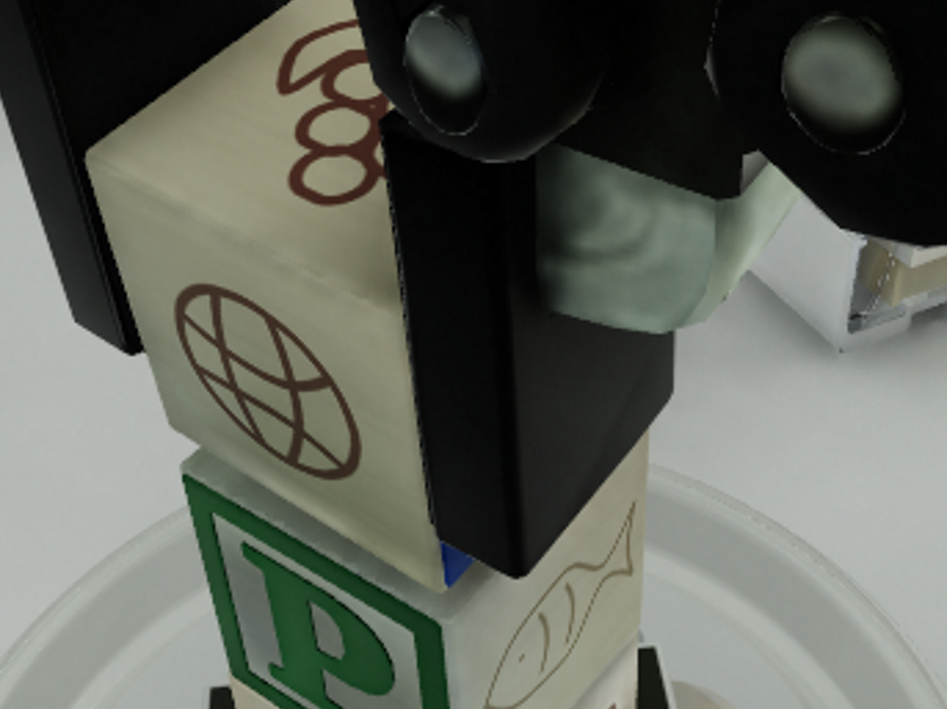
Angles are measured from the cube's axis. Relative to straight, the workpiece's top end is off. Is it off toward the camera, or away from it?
toward

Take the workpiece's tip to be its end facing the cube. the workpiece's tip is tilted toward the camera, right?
no

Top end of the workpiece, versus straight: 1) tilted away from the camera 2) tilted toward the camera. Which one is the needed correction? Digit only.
1
